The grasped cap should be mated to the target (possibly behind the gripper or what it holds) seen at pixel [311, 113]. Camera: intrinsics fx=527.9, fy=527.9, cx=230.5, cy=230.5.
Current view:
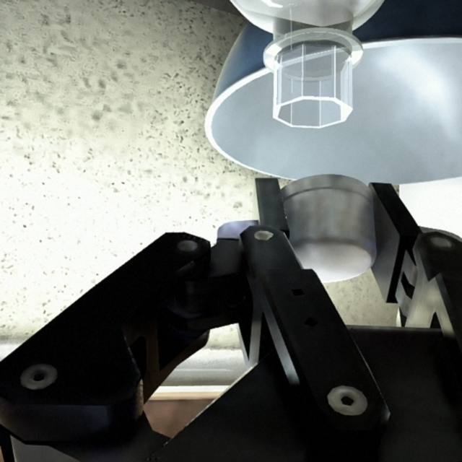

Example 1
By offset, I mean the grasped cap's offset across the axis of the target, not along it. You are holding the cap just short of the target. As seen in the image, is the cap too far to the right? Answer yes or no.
Yes

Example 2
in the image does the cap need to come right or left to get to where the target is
left

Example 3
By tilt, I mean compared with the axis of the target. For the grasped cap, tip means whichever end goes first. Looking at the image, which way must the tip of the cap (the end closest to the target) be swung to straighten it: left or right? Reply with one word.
right

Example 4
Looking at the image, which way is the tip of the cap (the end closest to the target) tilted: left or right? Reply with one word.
left

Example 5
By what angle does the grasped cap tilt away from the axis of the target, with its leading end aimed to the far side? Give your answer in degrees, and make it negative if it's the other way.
+19

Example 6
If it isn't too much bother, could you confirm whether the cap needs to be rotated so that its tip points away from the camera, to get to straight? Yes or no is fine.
No

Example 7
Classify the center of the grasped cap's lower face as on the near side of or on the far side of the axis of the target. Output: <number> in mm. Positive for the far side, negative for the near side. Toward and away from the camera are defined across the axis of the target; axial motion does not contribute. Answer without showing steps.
-0.1

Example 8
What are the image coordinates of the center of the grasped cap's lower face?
(321, 202)

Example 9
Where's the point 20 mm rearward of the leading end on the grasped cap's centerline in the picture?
(325, 258)

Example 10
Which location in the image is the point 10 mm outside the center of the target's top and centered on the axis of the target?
(311, 142)

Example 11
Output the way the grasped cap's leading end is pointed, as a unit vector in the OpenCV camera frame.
[0.03, -0.87, 0.50]

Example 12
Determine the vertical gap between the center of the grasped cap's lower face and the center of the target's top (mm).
30.2 mm

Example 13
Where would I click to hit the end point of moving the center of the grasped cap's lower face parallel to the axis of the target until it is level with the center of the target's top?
(322, 113)
